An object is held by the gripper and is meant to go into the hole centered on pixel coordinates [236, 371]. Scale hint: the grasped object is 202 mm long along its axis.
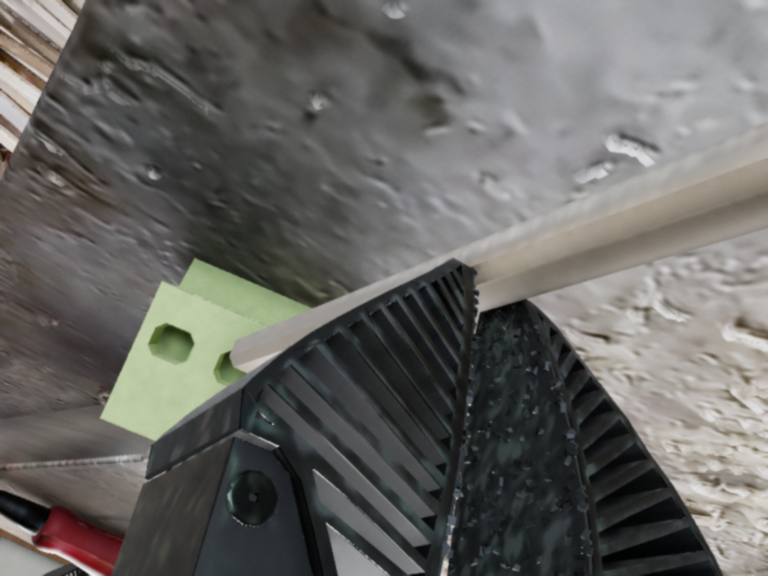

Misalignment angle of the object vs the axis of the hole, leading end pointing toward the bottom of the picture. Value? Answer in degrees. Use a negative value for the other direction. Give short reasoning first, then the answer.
Leading end at [250, 356]
50 mm back along its center line: [339, 325]
If it were straight, that would be at [234, 363]
The difference has a component of 37.8 px toward the top of the picture
At about 5.06 px/mm, that's 37.8 / 5.06 = 7.5 mm
Its rear end leans asin(7.5 / 50) = 9° that way, so its leading end points toward the bottom of the picture
So: 9
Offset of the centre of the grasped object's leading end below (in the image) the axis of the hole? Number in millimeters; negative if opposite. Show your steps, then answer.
Leading end at [250, 356], hole at [236, 371]
Gap along the axis ≈ 18.5 mm
Pushed straight in, it lands at [254, 354]
Its miss has a component of 16.3 px toward the top of the picture
Scale that way ≈ 3.64 px/mm
Offset = 16.3 / 3.64 = 4.5 mm
So: -4.5
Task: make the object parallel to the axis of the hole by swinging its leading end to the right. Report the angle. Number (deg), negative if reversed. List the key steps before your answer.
Leading end at [250, 356]
50 mm back along its center line: [339, 325]
If it were straight, that would be at [234, 363]
The difference has a component of 103.8 px to the right
At about 5.08 px/mm, that's 103.8 / 5.08 = 20.4 mm
Its rear end leans asin(20.4 / 50) = 24° that way, so its leading end points to the left
So: 24
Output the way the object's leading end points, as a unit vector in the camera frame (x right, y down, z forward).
[-0.50, 0.20, 0.85]
